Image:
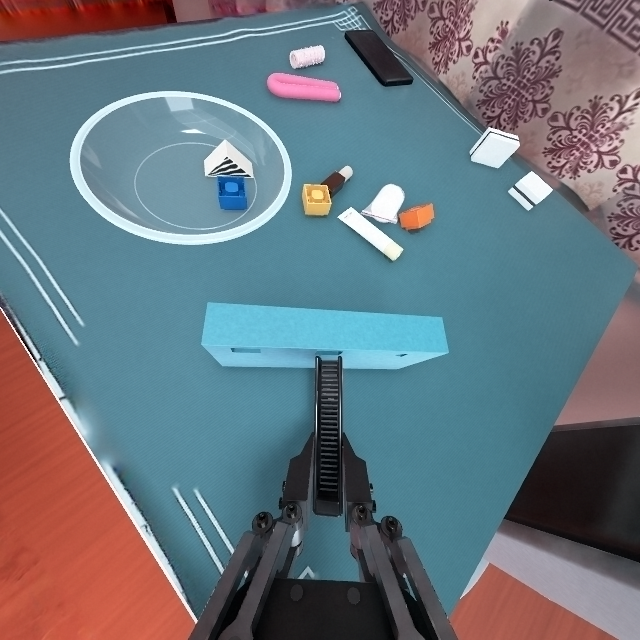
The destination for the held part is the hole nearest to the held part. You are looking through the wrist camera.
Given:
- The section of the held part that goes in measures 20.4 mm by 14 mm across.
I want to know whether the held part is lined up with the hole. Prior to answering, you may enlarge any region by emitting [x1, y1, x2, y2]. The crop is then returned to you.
[270, 330, 410, 470]
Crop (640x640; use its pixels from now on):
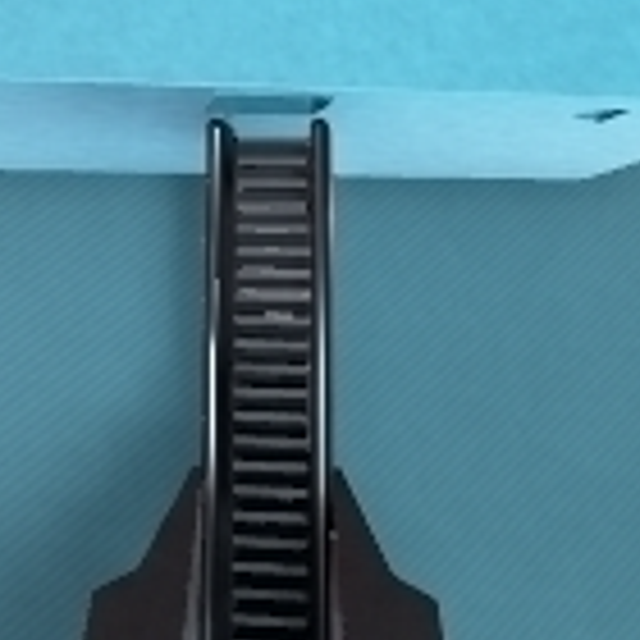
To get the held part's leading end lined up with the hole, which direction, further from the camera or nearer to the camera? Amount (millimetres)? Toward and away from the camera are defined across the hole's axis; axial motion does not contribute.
Hard to tell from this view: somewhere between 1 mm further and 17 mm further. I'd look again from closer, or from another side.
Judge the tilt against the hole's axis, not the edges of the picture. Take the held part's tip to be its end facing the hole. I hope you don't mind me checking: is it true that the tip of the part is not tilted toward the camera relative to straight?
No
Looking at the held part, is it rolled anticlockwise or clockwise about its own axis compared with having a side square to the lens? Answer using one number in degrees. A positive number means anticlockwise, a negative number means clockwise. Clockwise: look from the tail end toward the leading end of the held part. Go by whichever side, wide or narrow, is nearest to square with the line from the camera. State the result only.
6
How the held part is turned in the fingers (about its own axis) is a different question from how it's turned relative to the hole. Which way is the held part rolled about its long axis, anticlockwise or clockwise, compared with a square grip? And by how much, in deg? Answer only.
6 degrees anticlockwise
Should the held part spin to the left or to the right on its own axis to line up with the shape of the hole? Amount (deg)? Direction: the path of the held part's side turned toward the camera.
20 degrees right
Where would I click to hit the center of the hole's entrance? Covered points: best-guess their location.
(267,105)
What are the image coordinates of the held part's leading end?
(271,121)
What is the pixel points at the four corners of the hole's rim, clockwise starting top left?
(216,94), (337,98), (314,115), (200,112)
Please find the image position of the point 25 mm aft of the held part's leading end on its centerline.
(270,272)
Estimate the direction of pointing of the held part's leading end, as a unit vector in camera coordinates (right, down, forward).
[0.01, -0.97, 0.25]
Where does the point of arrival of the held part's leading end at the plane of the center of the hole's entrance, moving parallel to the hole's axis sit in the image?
(270,101)
